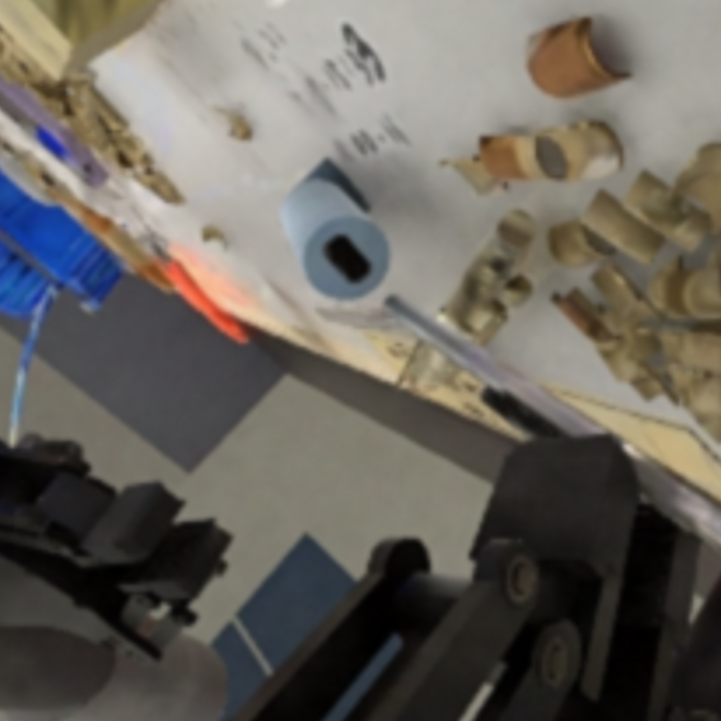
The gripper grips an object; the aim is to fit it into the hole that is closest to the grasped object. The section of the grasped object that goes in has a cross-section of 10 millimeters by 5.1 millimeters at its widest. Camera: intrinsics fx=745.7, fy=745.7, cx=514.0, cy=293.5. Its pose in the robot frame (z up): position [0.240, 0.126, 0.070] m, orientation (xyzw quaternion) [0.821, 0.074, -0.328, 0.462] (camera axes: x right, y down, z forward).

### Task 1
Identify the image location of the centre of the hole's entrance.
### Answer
[347, 259]
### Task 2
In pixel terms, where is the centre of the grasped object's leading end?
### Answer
[400, 310]
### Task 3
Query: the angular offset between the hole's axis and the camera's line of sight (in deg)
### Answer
18.3°
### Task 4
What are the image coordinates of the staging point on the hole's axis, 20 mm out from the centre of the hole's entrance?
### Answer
[364, 284]
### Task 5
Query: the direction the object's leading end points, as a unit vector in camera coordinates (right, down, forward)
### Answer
[-0.51, -0.24, 0.83]
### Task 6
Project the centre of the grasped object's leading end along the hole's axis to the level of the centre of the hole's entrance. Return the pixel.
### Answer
[397, 306]
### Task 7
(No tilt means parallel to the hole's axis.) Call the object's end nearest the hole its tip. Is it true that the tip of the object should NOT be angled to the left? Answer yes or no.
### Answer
yes
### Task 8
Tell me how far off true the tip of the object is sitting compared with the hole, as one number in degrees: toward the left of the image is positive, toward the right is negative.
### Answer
8.5°
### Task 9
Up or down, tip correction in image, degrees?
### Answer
Up 2.5°
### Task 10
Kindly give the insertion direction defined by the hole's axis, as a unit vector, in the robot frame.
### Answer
[-0.83, -0.47, -0.30]
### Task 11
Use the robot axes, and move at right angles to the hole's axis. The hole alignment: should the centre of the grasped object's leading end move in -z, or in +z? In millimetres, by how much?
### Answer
+z, 1 mm
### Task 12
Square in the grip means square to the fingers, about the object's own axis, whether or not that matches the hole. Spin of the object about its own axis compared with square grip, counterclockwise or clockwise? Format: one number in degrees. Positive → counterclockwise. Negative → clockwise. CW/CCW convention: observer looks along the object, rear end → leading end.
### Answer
5.6
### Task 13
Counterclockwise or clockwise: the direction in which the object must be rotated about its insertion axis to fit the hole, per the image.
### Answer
clockwise
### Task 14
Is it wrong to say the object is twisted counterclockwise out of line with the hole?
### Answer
No
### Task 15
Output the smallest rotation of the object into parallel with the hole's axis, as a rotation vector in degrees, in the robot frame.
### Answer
[3, -8, 3]
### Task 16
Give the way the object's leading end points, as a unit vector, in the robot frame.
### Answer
[-0.88, -0.44, -0.16]
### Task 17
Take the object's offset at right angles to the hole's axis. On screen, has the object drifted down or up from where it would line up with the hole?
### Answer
Down
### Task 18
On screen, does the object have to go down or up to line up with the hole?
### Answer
Up
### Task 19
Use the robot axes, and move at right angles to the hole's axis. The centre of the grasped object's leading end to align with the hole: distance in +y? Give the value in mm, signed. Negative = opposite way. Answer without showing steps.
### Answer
15
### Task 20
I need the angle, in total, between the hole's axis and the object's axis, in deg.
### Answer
8.8°
